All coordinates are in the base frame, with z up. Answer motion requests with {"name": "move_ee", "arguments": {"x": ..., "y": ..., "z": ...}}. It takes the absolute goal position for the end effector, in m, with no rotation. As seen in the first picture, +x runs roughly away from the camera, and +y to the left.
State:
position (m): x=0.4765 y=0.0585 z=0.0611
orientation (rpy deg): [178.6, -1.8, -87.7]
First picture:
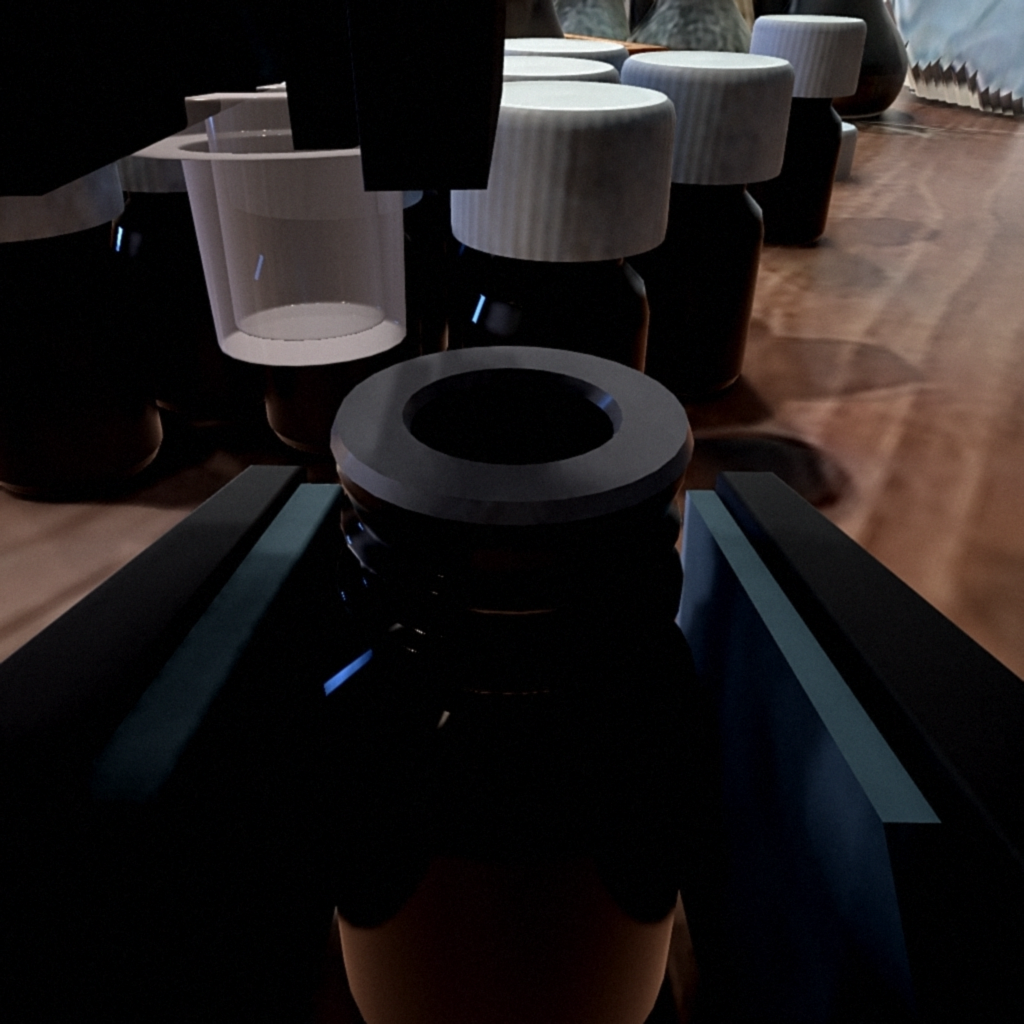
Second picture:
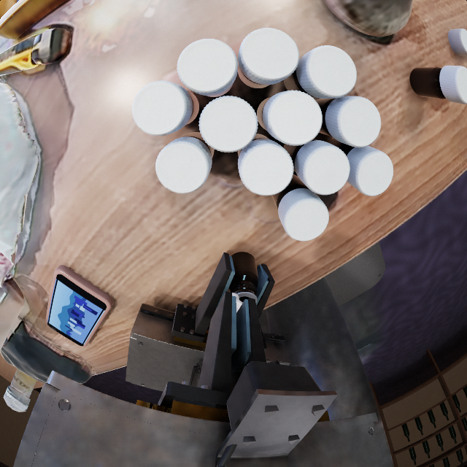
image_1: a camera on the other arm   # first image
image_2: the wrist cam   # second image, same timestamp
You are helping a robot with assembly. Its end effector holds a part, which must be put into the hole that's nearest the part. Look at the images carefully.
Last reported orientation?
[178.6, -1.8, -87.7]

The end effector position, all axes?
x=0.4765 y=0.0585 z=0.0611

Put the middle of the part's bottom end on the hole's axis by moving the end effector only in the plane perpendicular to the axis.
{"name": "move_ee", "arguments": {"x": 0.4736, "y": 0.0475, "z": 0.0611}}

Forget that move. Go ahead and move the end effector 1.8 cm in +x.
{"name": "move_ee", "arguments": {"x": 0.4945, "y": 0.0585, "z": 0.0611}}
